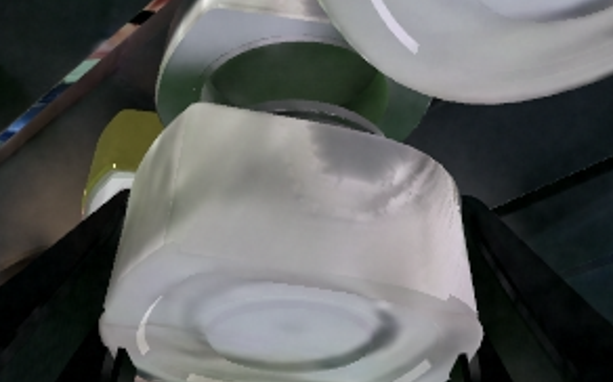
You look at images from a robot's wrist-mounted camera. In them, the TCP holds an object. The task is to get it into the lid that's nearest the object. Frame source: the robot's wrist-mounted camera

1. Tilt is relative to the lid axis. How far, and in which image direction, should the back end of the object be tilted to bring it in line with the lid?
3.8° to the right
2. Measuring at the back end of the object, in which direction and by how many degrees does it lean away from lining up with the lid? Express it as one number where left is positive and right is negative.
+3.8°
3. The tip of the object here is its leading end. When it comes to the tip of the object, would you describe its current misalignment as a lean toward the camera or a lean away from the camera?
Away
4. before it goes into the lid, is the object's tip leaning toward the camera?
no
